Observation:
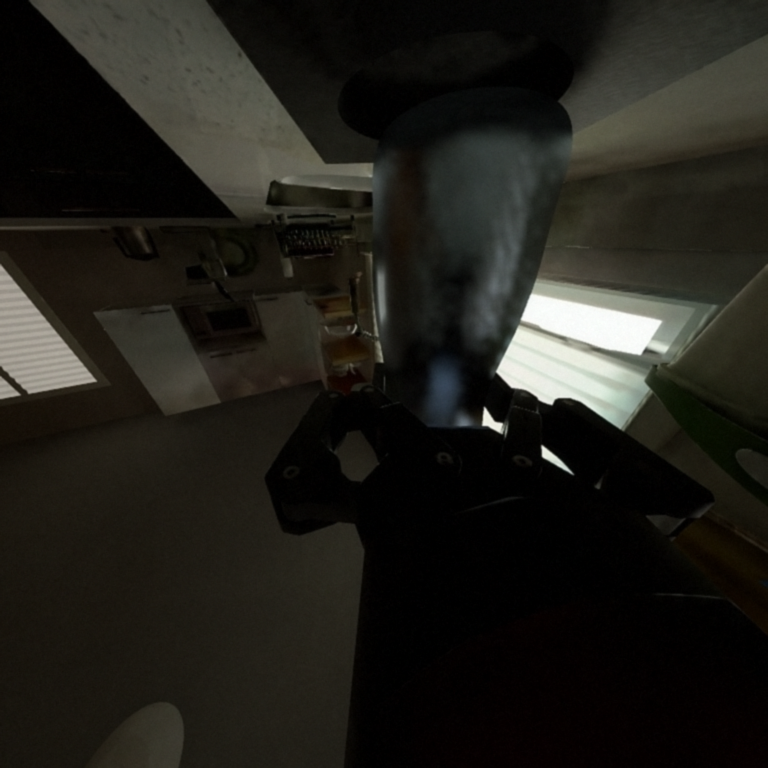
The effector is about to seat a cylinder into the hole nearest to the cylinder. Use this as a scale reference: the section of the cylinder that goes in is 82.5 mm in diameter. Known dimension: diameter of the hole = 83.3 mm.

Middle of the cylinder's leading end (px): [466, 141]
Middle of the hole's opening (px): [444, 110]
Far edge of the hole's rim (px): [444, 143]
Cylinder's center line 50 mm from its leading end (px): [449, 268]
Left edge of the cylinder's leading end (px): [382, 148]
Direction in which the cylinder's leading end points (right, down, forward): [0.02, -0.89, -0.46]
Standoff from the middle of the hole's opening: 7.2 mm
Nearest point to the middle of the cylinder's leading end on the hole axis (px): [442, 135]
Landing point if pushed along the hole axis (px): [468, 117]
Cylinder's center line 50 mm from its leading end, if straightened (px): [450, 268]
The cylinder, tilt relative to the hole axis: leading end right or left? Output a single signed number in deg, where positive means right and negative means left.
1
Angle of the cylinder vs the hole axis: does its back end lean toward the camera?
Yes
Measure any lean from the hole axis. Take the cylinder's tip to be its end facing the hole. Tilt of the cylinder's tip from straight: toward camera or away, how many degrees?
Away, 6°
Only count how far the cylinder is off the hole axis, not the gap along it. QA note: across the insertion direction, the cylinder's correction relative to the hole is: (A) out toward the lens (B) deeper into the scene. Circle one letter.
A
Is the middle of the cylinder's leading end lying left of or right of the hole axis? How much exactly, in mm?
Right, 10.0 mm
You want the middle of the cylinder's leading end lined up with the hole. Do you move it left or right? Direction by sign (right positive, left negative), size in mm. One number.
-10.0
